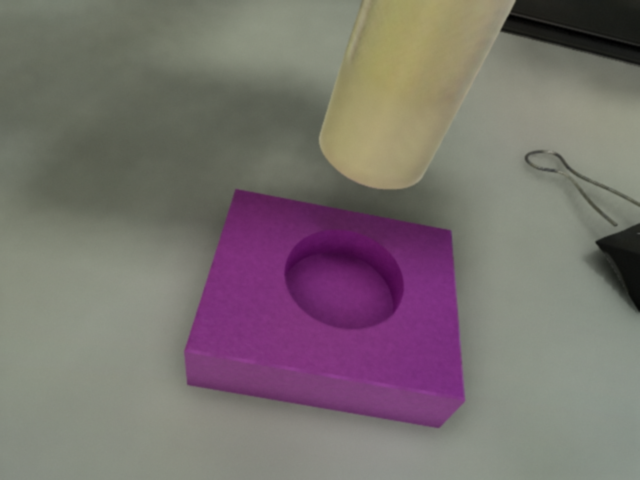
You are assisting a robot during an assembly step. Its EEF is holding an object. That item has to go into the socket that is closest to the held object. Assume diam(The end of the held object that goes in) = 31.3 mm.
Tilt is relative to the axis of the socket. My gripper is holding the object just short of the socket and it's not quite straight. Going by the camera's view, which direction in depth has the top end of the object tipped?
Away from the camera
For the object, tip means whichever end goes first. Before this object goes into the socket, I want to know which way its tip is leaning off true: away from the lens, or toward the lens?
Toward the lens
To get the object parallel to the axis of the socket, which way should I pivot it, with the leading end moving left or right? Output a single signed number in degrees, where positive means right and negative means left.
+4
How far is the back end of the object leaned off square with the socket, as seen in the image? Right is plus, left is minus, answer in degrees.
4°
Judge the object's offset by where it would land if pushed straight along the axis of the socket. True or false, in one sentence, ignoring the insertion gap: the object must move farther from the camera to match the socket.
False, it must not move farther from the camera.
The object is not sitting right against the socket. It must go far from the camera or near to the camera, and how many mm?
Near to the camera, by 24 mm.
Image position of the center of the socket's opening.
(344, 275)
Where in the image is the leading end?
(369, 159)
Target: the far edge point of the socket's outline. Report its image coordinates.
(358, 233)
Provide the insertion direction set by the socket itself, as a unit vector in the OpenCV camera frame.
[-0.16, 0.63, 0.76]
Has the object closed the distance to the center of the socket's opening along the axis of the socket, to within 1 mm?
No
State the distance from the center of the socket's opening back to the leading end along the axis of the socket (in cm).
2.4 cm
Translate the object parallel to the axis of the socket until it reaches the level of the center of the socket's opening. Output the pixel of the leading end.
(352, 216)
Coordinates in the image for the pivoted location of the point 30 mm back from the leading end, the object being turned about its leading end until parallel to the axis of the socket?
(399, 64)
